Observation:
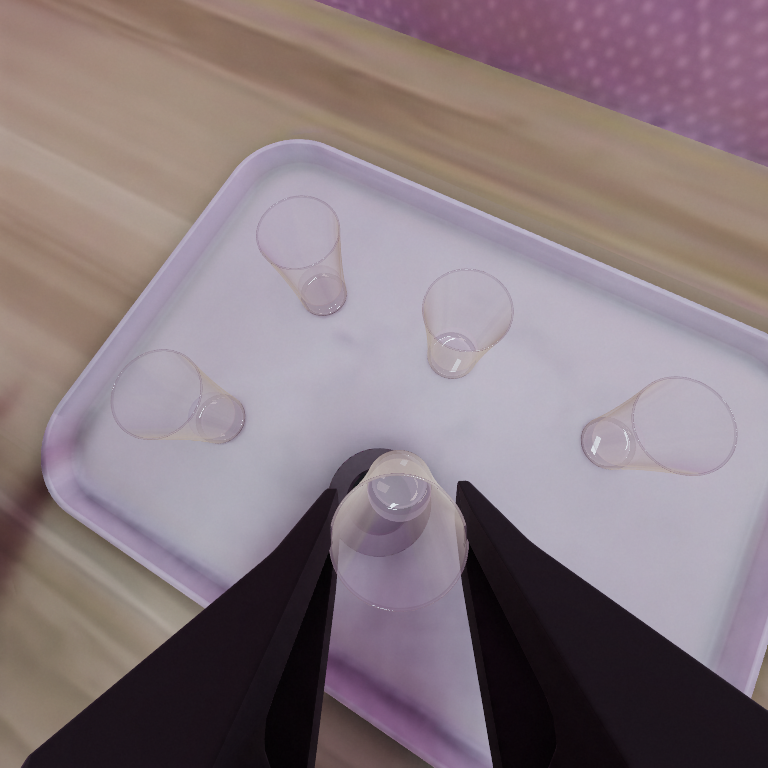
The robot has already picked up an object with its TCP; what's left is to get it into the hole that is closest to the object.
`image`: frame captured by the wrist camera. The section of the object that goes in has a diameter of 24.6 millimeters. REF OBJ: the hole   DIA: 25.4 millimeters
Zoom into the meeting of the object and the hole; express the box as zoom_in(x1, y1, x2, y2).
zoom_in(300, 370, 480, 550)
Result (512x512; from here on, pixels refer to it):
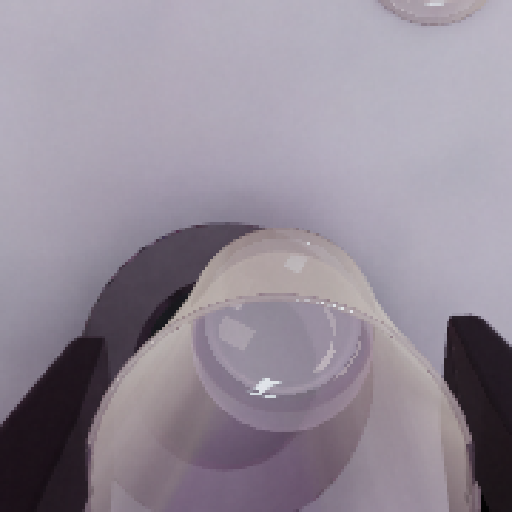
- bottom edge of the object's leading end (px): (283, 407)
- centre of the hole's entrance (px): (224, 371)
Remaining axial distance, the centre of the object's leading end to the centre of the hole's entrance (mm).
Hard to tell from nearly end-on: roughly 0 to 15 mm. A side view would help.
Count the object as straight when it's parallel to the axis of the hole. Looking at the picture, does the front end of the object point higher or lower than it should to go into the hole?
higher
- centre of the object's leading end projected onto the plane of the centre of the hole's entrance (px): (283, 318)
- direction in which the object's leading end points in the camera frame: [0.05, -0.03, 1.00]
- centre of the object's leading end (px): (282, 316)
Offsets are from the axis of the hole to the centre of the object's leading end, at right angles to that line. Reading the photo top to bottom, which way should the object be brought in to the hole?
Toward the bottom
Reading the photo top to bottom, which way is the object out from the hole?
Toward the top
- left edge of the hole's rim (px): (131, 371)
